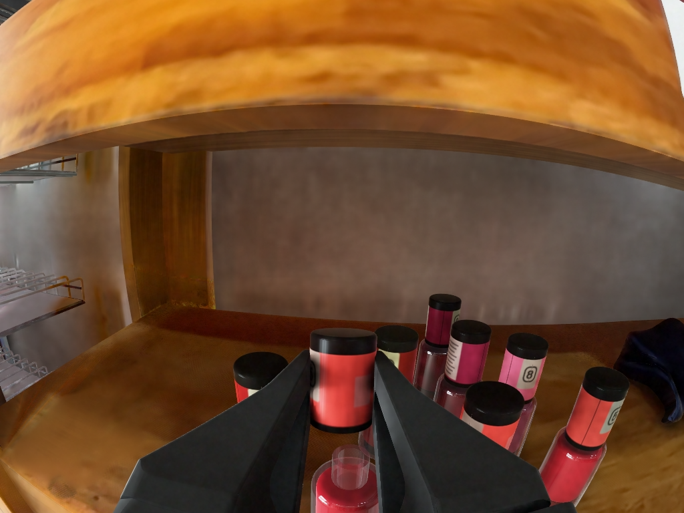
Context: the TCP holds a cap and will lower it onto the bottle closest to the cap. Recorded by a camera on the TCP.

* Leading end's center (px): (340, 420)
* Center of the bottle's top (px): (351, 456)
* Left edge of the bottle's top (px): (331, 455)
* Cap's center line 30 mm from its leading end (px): (343, 337)
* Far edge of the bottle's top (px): (351, 444)
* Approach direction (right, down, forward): [-0.03, 0.98, 0.19]
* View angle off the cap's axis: 66 degrees
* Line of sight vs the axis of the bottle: 45 degrees
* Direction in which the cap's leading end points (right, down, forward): [-0.03, 1.00, -0.07]
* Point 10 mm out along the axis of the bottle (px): (352, 435)
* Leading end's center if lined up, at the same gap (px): (352, 435)
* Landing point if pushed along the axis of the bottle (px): (339, 441)
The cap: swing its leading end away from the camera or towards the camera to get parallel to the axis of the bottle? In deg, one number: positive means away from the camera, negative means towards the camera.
+15
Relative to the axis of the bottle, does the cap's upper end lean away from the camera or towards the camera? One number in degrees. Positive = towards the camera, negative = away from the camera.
-15
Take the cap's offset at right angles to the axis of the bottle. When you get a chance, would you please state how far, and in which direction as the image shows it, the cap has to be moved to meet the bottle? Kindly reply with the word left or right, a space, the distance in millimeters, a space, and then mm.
right 4.2 mm
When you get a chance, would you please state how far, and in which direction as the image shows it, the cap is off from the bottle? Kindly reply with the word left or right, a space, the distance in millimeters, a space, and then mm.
left 4.2 mm
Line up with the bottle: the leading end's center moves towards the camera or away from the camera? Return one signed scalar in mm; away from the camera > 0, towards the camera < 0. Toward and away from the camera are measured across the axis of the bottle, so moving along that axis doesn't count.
-7.8
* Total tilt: 15 degrees
